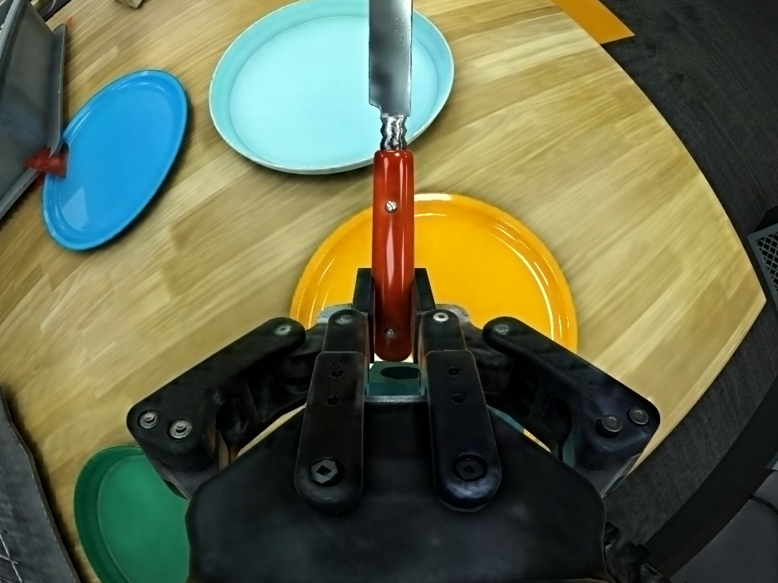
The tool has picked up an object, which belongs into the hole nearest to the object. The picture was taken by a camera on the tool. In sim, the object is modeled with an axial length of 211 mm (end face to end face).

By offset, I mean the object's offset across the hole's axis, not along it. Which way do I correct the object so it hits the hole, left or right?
right
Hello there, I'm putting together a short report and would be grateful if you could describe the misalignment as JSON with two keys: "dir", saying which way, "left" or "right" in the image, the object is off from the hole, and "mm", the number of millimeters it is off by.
{"dir": "left", "mm": 4}
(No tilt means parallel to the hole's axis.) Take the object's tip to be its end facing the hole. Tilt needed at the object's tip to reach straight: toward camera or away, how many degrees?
Toward, 13.4°
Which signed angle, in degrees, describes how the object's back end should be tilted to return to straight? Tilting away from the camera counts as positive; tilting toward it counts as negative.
+13.4°
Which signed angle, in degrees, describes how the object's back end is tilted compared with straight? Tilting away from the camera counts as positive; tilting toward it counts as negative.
-13.4°
